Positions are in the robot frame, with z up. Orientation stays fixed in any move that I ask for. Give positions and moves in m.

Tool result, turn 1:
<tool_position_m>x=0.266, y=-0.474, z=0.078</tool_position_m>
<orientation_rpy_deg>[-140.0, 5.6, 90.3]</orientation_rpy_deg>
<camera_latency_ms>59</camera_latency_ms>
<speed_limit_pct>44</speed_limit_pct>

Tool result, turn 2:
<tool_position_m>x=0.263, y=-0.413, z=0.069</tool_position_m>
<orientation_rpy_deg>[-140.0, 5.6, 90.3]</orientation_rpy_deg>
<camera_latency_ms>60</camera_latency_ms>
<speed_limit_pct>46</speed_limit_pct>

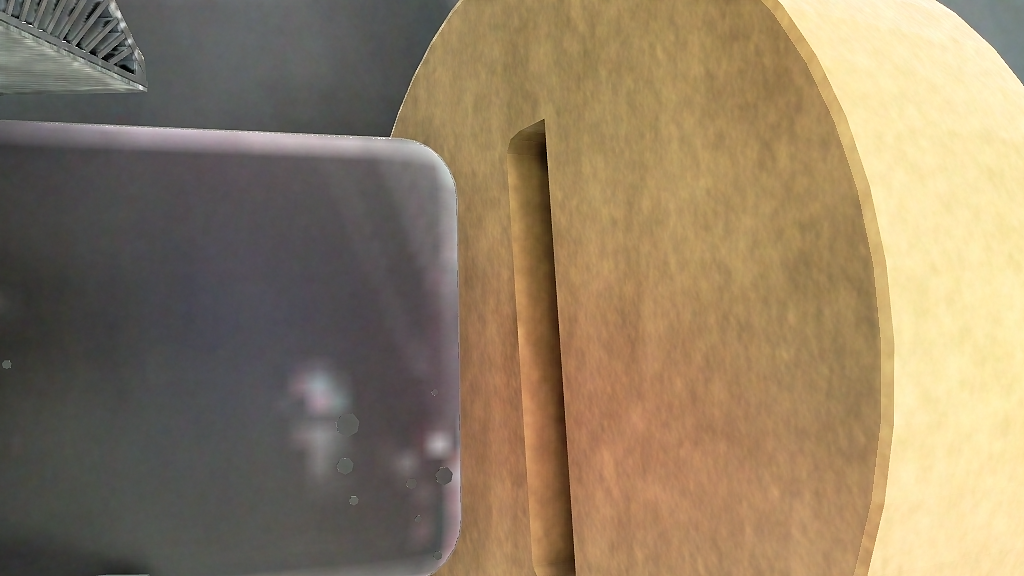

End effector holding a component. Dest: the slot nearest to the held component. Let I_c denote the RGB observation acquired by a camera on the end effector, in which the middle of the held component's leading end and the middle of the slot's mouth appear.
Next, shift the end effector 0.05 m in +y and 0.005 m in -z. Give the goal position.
x=0.263, y=-0.363, z=0.064
